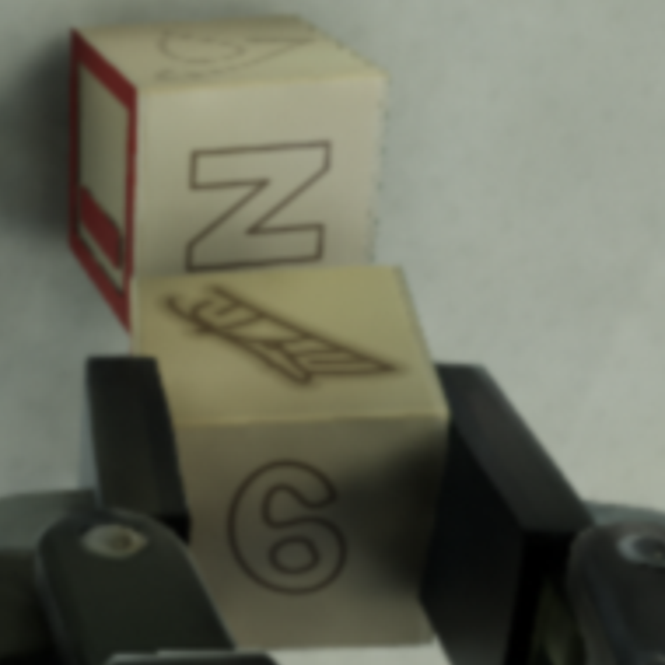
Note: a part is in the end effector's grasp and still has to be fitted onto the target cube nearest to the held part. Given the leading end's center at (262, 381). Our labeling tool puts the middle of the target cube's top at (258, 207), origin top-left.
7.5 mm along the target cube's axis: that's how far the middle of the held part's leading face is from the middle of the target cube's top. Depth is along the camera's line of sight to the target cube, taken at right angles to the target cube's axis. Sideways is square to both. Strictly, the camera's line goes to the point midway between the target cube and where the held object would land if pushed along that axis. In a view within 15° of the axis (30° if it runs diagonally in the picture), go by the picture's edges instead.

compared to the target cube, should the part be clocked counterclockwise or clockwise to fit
clockwise
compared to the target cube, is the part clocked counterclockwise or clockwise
counterclockwise
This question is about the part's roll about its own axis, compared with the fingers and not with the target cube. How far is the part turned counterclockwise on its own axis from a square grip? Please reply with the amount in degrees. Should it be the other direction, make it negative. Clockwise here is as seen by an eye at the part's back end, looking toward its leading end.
6.7
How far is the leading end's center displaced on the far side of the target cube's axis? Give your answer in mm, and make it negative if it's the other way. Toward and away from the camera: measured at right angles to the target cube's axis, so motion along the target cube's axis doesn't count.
13.3
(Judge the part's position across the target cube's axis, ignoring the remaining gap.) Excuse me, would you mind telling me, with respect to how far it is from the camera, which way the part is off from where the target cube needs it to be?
Too far from the camera
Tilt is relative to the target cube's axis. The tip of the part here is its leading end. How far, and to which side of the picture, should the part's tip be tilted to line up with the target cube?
15.3° to the left
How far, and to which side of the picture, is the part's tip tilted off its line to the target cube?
15.3° to the right
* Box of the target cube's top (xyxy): [128, 71, 392, 337]
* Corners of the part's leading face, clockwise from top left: (128, 275), (399, 261), (387, 479), (138, 489)
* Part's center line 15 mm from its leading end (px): (275, 456)
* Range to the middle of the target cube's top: 18.6 cm
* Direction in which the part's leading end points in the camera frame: [0.05, -0.53, 0.85]
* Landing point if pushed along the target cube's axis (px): (240, 354)
